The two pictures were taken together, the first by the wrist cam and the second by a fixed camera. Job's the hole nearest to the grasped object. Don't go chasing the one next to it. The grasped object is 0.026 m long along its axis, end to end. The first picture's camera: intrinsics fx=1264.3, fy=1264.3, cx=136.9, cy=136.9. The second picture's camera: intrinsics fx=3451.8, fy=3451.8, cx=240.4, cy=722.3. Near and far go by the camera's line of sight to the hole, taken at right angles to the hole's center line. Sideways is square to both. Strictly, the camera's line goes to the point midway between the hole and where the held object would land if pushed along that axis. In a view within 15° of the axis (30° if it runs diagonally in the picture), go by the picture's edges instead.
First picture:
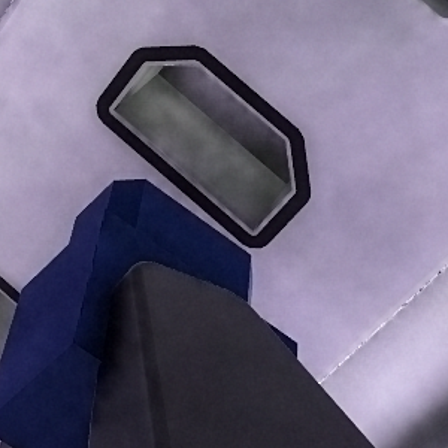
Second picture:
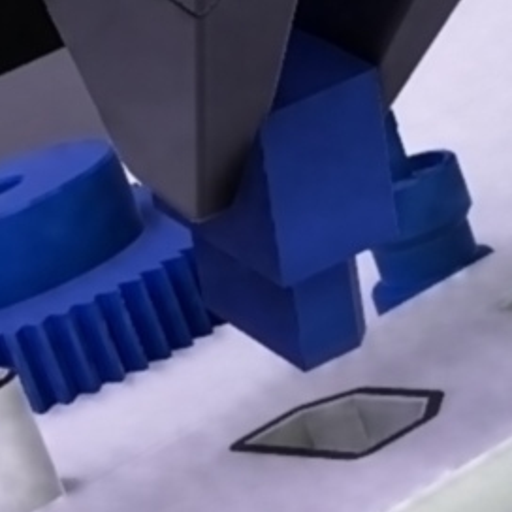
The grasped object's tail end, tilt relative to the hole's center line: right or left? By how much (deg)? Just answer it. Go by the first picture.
right, 19°
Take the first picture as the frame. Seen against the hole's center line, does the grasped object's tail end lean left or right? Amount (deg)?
right, 19°
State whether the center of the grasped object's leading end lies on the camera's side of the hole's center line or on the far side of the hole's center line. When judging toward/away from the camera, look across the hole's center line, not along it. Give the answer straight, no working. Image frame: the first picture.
far side
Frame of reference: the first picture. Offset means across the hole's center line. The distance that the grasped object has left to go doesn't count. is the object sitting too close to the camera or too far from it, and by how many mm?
too far from the camera, 4.2 mm
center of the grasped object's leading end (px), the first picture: (171, 242)
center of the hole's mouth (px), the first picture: (210, 137)
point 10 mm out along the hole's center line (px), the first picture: (173, 177)
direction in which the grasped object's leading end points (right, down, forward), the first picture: [0.12, -0.55, 0.82]
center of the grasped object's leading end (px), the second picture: (290, 322)
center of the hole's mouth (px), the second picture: (346, 421)
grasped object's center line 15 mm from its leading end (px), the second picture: (266, 172)
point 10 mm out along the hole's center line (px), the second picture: (309, 322)
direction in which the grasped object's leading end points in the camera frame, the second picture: [0.14, 0.80, 0.59]
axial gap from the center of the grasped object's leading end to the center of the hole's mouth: 12.0 mm
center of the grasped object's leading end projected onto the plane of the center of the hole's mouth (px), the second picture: (335, 443)
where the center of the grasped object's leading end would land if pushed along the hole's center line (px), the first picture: (215, 190)
